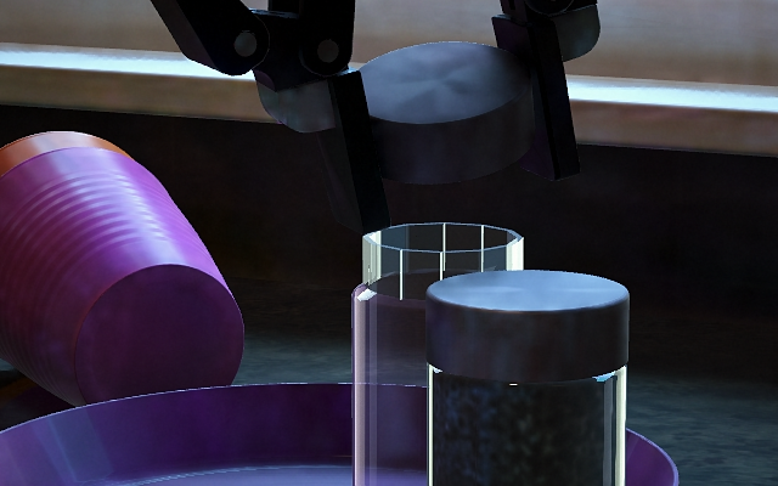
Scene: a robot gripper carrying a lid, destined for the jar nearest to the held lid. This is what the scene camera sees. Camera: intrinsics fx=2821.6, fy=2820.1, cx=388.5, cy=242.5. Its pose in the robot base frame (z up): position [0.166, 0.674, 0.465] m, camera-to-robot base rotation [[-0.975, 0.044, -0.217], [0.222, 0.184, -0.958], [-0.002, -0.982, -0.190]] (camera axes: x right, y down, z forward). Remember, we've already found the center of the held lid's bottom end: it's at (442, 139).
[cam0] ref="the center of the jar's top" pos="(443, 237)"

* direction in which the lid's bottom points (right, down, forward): [0.10, 0.87, 0.49]
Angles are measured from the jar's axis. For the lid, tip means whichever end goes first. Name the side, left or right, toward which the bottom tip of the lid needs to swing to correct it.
left
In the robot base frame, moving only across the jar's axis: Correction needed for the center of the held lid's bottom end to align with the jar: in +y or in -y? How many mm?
+y, 0.2 mm
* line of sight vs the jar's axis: 79°
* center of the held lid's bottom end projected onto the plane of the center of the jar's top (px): (442, 237)
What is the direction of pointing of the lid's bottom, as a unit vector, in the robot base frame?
[-0.16, -0.29, -0.94]
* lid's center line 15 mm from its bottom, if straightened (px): (442, 75)
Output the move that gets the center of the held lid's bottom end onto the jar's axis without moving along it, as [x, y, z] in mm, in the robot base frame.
[0.0, 0.2, 0.0]
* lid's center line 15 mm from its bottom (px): (437, 81)
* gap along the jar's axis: 22.8 mm
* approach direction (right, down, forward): [0.00, 0.98, 0.19]
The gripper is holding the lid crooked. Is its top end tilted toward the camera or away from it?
toward
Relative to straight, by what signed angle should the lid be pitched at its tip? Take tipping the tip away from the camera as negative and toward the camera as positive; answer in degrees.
+19°
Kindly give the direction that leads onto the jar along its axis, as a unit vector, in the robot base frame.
[0.00, 0.00, -1.00]
